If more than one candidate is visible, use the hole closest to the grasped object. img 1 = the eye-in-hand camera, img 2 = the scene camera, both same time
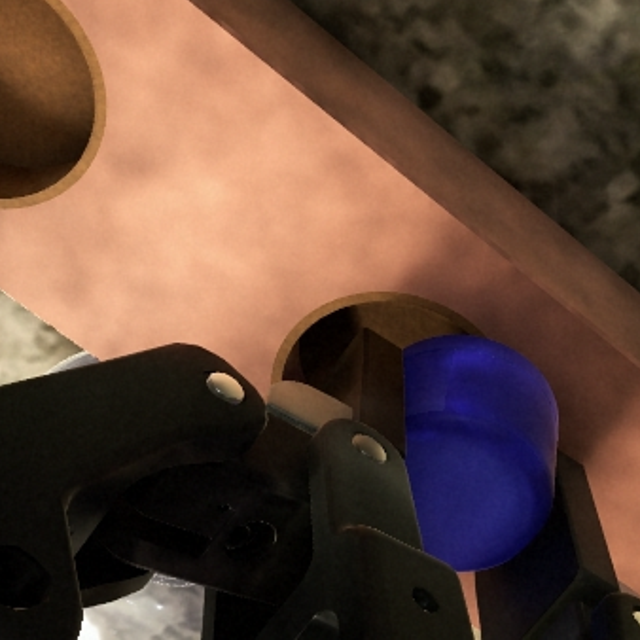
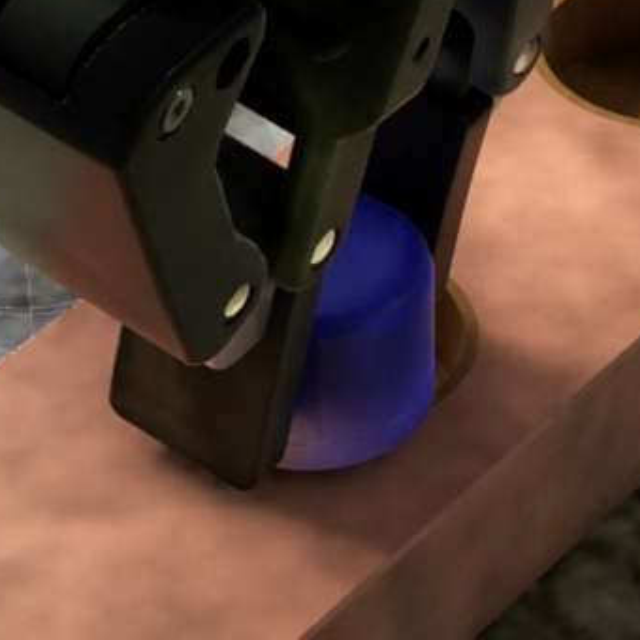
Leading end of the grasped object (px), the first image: [462, 415]
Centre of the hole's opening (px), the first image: [391, 399]
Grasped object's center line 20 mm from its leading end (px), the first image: [449, 495]
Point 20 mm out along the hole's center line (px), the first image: [370, 475]
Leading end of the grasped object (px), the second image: [308, 388]
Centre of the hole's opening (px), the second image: [320, 331]
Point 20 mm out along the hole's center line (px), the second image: [321, 204]
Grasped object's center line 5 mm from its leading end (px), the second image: [308, 357]
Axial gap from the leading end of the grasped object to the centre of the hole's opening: 1 mm
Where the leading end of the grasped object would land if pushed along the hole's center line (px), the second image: [308, 391]
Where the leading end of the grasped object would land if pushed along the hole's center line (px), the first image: [462, 413]
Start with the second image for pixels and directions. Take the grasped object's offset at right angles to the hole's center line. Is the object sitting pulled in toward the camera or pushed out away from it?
Pulled in toward the camera, 12 mm.
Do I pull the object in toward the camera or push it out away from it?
Push it out away from the camera, 12 mm.
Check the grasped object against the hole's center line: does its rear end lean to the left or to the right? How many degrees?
Left, 1°
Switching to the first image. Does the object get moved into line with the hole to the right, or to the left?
left
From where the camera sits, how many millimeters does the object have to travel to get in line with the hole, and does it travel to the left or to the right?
12 mm, to the left
